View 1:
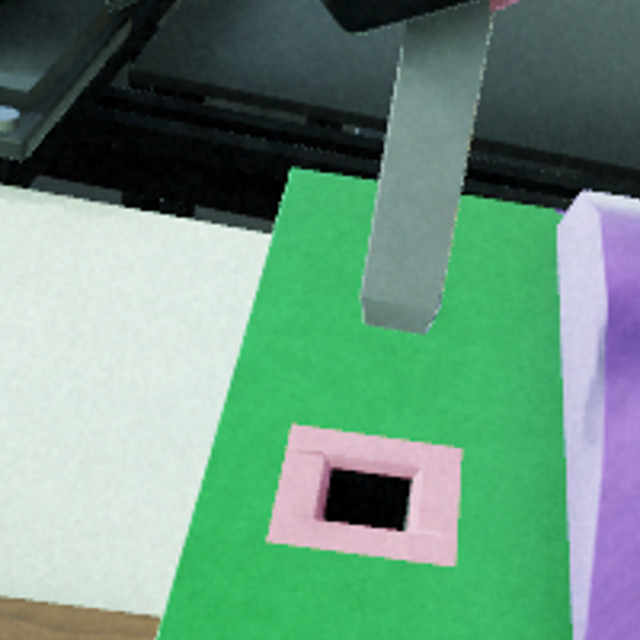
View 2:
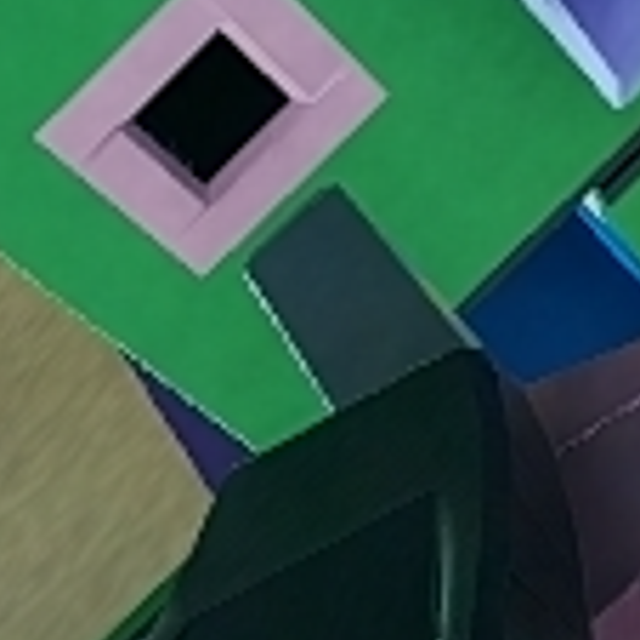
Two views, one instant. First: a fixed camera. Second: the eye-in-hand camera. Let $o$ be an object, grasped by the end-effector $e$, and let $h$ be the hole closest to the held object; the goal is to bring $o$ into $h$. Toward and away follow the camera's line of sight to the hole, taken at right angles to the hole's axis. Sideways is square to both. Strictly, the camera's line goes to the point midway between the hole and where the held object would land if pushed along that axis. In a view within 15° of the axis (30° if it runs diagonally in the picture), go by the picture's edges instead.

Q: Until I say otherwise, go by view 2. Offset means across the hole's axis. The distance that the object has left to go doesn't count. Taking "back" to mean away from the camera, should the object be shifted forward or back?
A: back

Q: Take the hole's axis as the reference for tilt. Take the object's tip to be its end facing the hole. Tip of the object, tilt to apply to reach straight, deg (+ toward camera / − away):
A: 14°
